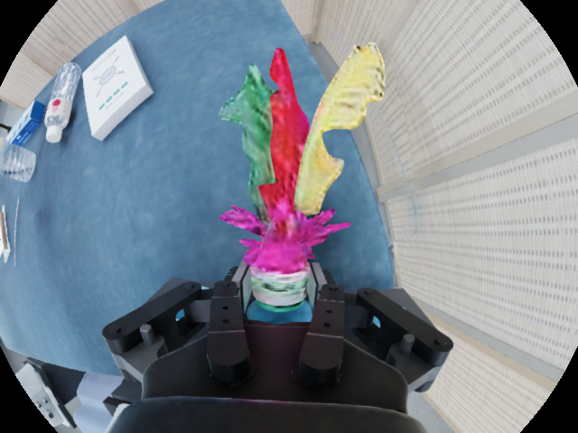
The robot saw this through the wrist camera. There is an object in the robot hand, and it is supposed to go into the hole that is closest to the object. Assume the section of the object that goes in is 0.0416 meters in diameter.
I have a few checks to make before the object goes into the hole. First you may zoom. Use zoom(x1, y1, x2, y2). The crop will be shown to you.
zoom(90, 40, 450, 400)
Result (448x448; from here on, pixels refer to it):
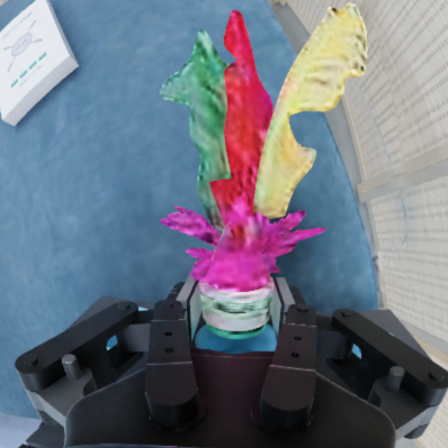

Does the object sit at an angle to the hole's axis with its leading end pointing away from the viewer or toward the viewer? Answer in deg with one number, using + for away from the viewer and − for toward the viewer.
-4.0

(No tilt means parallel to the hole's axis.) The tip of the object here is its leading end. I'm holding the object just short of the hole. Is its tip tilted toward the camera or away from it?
Toward the camera.

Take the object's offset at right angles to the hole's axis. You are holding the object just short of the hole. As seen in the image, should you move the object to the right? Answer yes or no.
Yes

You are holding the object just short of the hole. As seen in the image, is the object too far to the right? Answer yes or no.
No

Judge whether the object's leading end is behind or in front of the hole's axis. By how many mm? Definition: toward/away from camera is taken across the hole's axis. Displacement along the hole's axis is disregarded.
behind, 4 mm

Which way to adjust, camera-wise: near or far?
Near.
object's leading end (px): (235, 323)
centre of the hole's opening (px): (238, 339)
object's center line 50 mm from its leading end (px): (238, 240)
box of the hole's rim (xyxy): [199, 318, 278, 365]
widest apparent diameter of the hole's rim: 80 px
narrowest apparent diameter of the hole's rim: 47 px
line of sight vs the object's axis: 60.2°
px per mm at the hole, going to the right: 1.7
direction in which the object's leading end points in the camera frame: [-0.04, 0.99, 0.14]
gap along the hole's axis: 9 mm
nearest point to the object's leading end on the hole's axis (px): (239, 327)
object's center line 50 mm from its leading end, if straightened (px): (238, 242)
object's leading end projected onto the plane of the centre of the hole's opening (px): (235, 335)
